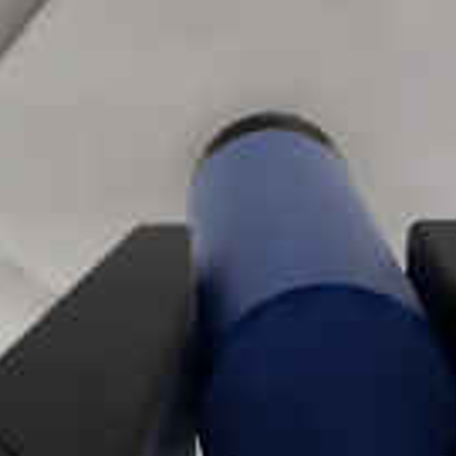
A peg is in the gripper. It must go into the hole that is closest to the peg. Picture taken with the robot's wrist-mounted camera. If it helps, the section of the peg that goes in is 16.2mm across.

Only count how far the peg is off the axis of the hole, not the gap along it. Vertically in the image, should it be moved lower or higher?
Lower

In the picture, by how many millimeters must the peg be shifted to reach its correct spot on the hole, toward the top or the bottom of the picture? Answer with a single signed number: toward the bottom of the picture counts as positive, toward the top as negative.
+3 mm

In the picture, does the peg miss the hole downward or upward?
It misses upward in the picture.

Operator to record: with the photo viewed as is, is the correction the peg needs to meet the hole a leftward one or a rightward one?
Rightward
